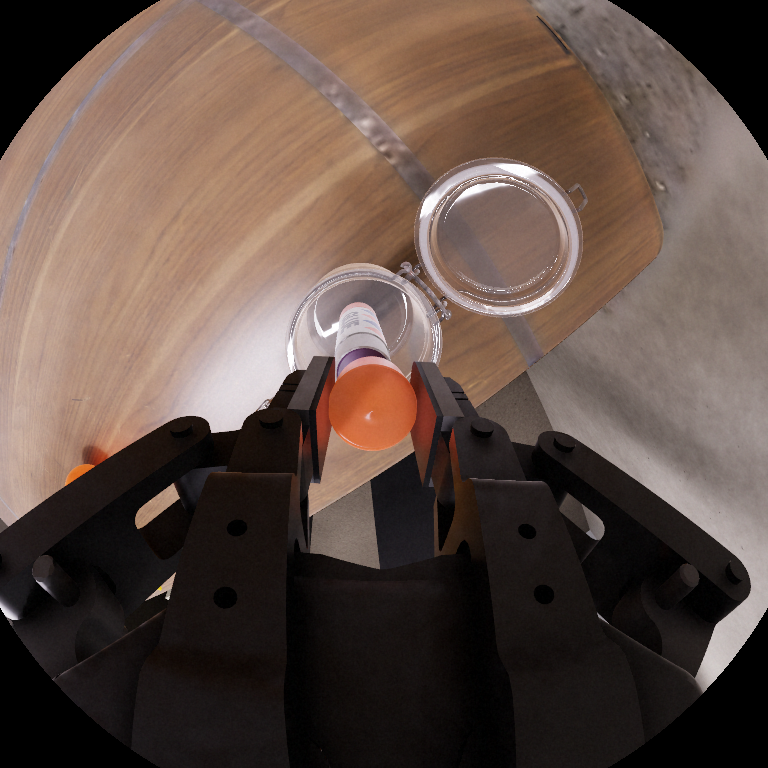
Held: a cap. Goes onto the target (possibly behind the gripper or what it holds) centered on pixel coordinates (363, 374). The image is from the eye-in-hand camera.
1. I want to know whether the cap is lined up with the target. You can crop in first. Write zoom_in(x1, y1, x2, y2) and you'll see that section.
zoom_in(290, 300, 450, 460)
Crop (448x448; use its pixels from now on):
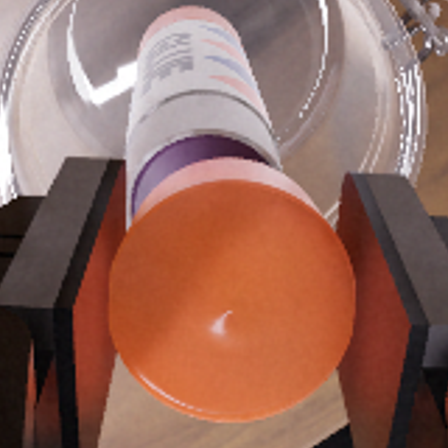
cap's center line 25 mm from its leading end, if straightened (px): [243, 365]
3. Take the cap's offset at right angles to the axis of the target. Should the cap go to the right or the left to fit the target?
It should go to the left.
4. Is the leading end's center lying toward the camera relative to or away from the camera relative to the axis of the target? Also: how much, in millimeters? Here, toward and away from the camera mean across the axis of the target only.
away, 1 mm
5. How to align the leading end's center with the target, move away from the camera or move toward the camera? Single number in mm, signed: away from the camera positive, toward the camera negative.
-1
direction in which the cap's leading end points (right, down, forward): [-0.06, -0.17, 0.98]
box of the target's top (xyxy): [123, 128, 289, 281]
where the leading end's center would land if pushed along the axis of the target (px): [220, 210]
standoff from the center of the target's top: 17 mm
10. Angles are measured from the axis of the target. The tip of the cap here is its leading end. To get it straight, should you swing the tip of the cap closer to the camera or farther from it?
closer
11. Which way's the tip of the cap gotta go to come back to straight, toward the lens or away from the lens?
Toward
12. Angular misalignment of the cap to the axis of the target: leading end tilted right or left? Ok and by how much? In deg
right, 1 degree
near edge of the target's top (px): [196, 128]
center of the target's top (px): [206, 208]
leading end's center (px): [227, 260]
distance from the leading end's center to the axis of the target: 2 mm
